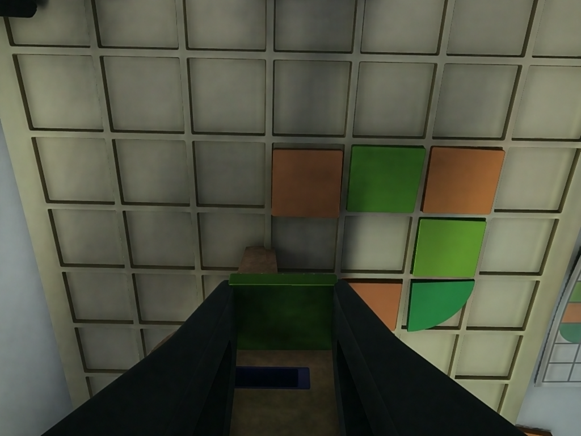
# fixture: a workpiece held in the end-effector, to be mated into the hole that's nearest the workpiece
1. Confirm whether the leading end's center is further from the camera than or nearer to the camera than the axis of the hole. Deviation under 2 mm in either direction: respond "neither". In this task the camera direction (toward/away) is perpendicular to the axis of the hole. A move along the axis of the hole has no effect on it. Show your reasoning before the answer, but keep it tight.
Leading end at [284, 344], hole at [245, 377]
Gap along the axis ≈ 8.1 mm
Pushed straight in, it lands at [284, 367]
Its miss has a component of 8.9 px further from the camera
Scale that way ≈ 2.67 px/mm
Offset = 8.9 / 2.67 = 3.3 mm
=> further
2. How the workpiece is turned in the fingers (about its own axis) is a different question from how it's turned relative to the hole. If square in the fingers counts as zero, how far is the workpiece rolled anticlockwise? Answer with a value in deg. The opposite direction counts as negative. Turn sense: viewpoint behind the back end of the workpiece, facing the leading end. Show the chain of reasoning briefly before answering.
Across its leading end, its midline runs from [236, 344] to [332, 345]
Square in the fingers, that would run from [236, 344] to [332, 344]
So it's rolled about 0°
=> 0
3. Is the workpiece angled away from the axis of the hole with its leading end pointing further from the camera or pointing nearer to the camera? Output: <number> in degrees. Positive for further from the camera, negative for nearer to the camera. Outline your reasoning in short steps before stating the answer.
Leading end at [284, 344]
20 mm back along its center line: [285, 296]
If it were straight, that would be at [285, 283]
The difference has a component of 10.8 px nearer to the camera
At about 2.34 px/mm, that's 10.8 / 2.34 = 4.6 mm
Its back end leans asin(4.6 / 20) = 13° that way, so its leading end points further from the camera
=> +13
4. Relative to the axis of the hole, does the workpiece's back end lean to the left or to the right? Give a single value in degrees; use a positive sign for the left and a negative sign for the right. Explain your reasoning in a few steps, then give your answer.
Leading end at [284, 344]
20 mm back along its center line: [285, 296]
If it were straight, that would be at [285, 283]
The difference has a component of 1.2 px to the left
At about 4.0 px/mm, that's 1.2 / 4.0 = 0.3 mm
Its back end leans asin(0.3 / 20) = 1° that way, so its leading end points to the right
=> +1
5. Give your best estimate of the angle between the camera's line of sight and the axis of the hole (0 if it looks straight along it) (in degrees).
45 degrees
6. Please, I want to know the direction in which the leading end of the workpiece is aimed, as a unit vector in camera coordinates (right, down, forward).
[-0.02, 0.77, 0.64]
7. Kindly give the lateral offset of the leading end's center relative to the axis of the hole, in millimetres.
11.3 mm
